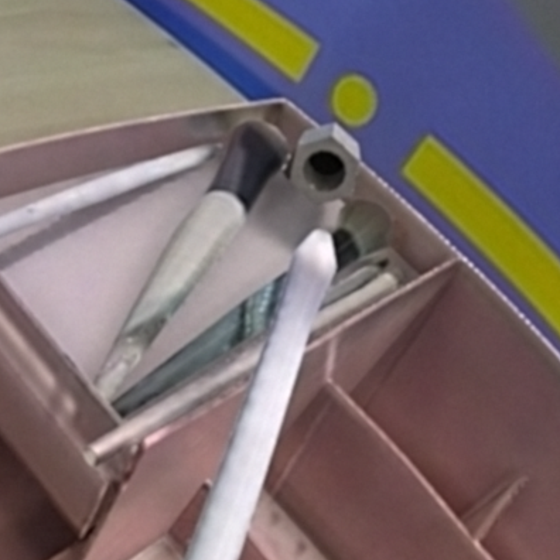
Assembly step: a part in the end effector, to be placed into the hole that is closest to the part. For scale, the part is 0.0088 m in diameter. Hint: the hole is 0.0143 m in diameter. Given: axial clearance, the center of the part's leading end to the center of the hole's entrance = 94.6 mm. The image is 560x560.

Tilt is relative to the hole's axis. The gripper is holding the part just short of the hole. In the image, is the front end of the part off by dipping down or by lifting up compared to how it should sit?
up
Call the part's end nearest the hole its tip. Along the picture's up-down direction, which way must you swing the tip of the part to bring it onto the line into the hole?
Downward
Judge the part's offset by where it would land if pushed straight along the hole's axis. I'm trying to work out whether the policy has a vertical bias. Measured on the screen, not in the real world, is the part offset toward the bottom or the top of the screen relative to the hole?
Top
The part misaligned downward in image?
No
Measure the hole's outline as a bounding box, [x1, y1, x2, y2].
[302, 150, 346, 191]
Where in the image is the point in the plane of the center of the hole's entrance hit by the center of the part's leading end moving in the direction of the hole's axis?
(331, 164)
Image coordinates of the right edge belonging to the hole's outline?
(346, 172)
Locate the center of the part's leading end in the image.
(321, 237)
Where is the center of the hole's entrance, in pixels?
(324, 171)
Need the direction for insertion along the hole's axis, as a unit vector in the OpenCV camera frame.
[0.18, -0.52, 0.83]
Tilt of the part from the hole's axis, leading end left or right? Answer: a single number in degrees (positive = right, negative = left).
9
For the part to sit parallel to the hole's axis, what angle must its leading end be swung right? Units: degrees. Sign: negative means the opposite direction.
-9
